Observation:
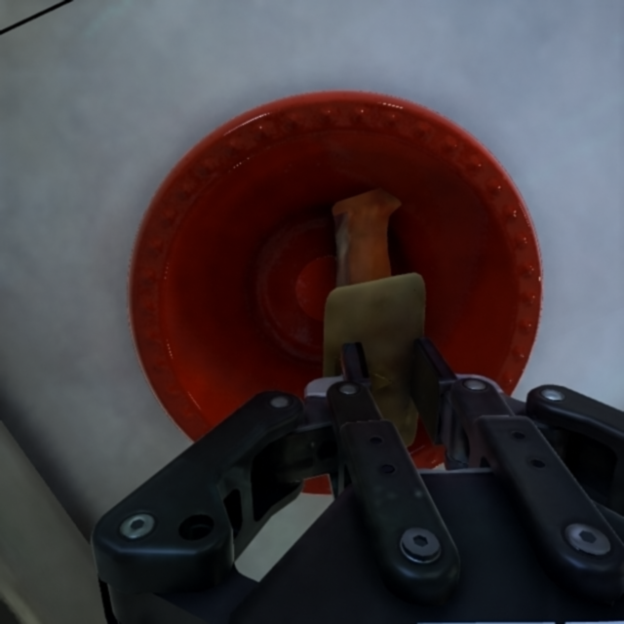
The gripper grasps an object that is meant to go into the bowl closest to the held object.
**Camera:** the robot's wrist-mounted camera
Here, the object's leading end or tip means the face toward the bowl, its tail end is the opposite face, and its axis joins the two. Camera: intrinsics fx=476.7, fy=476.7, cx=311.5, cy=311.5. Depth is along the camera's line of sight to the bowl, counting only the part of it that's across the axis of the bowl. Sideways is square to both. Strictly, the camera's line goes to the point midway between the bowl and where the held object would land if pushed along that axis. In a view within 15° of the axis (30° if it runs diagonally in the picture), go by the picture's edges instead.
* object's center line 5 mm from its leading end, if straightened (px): (374, 370)
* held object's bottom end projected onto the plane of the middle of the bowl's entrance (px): (370, 361)
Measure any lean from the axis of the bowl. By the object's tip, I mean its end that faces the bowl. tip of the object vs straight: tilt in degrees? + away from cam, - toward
-3°
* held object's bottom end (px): (372, 364)
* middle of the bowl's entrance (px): (341, 315)
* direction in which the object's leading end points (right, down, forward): [-0.07, -0.31, 0.95]
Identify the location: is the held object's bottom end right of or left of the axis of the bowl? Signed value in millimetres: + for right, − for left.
2.2
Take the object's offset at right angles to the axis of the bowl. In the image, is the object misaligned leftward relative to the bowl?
No
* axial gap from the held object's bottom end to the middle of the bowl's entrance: 3.4 mm
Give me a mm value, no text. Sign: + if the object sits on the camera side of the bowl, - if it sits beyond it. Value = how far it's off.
-20.5
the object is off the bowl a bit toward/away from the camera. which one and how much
away, 20.5 mm
